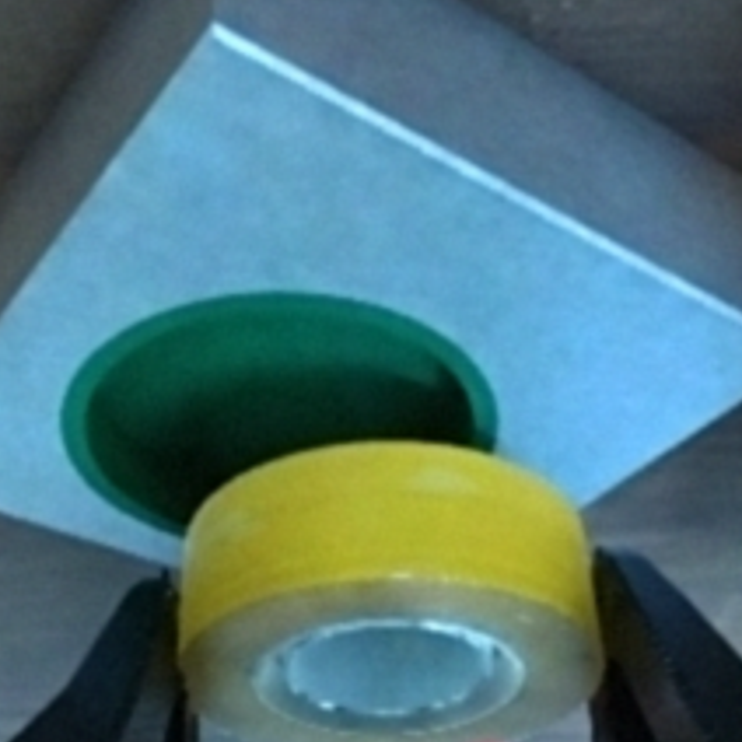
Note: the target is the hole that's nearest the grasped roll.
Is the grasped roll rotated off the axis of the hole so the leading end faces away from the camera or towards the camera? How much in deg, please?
Towards, 1°
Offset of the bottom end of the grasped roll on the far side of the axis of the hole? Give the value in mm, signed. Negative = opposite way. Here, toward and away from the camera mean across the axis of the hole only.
+5
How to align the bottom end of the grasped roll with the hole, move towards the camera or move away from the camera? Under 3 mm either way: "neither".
Towards
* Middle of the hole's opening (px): (281, 439)
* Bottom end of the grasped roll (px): (384, 553)
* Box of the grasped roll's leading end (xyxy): [185, 441, 583, 642]
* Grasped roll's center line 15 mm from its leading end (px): (387, 653)
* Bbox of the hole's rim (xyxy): [86, 309, 473, 541]
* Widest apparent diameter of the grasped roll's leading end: 398 px
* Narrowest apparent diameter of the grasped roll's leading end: 200 px
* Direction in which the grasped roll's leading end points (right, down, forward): [-0.01, -0.78, 0.63]
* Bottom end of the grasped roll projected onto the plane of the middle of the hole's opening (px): (378, 455)
